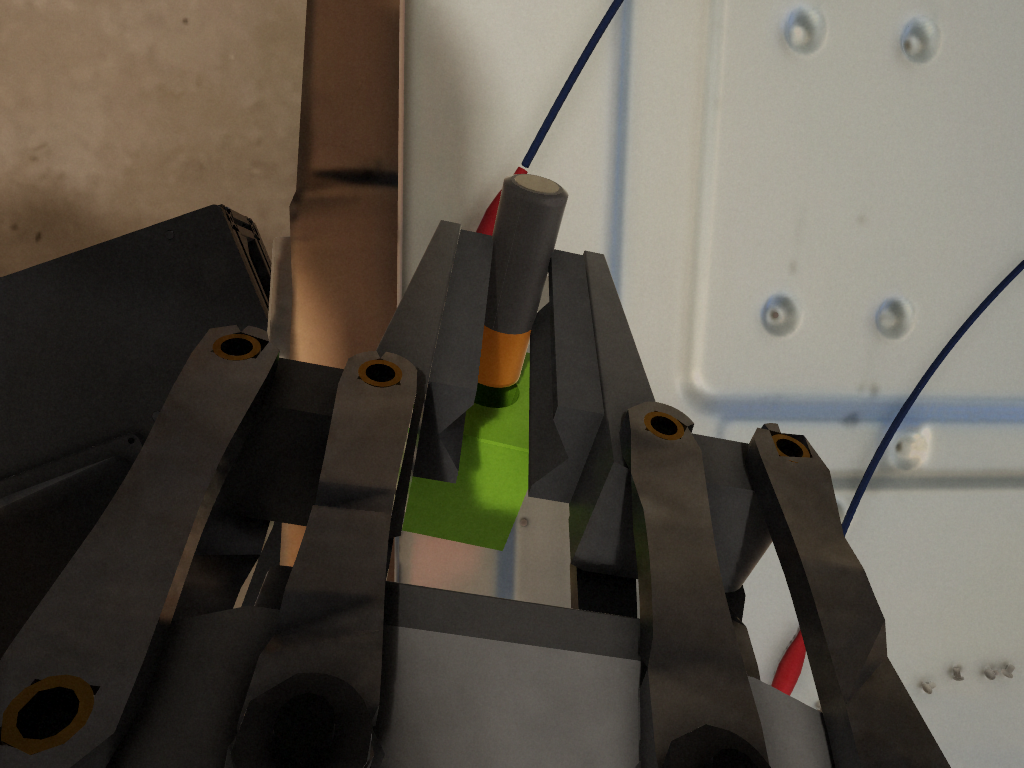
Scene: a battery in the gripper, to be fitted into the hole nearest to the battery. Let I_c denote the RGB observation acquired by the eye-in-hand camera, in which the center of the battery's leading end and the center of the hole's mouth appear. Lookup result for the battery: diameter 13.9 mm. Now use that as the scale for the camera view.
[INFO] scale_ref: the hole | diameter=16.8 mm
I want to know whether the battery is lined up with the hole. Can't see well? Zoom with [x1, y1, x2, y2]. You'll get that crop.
[390, 210, 630, 450]
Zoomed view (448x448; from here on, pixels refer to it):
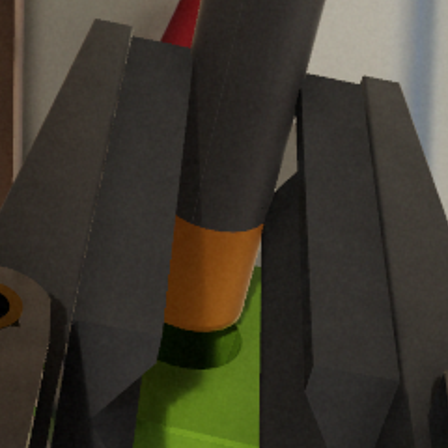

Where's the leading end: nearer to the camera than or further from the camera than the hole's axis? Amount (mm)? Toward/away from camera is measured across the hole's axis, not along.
Further, 2 mm

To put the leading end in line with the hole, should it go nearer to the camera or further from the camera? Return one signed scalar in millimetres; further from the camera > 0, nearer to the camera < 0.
-2

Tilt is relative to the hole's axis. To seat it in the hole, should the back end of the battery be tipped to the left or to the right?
right
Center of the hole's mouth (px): [181, 328]
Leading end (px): [188, 310]
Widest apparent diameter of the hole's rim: 126 px
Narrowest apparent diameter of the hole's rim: 73 px
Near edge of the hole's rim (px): [170, 364]
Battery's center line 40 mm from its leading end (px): [254, 36]
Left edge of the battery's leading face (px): [144, 298]
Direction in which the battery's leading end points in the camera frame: [-0.21, 0.79, 0.57]
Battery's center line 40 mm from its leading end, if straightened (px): [273, 41]
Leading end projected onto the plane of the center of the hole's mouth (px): [185, 320]
